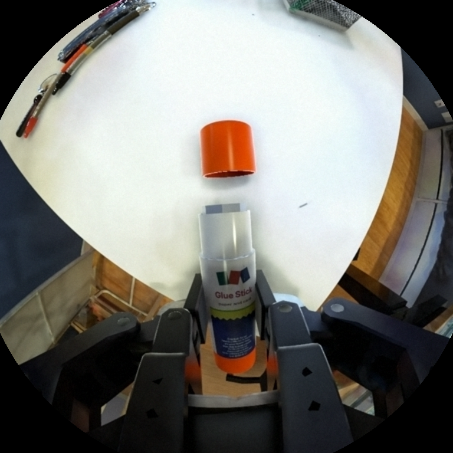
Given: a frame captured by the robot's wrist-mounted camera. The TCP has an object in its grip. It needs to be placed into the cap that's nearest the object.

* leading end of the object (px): (223, 204)
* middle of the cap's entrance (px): (229, 174)
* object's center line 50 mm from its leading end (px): (230, 299)
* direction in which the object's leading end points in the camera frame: [-0.07, -0.99, -0.11]
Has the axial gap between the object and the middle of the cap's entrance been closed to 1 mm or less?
no
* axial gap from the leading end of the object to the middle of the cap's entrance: 15 mm
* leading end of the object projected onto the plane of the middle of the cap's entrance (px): (221, 173)
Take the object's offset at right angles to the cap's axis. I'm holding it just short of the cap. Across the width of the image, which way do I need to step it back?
To the right.
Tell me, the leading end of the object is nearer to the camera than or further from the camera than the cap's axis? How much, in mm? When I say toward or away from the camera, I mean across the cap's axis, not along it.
Unclear from this view: probably between 16 mm nearer and 2 mm further. A closer look or another angle would help.
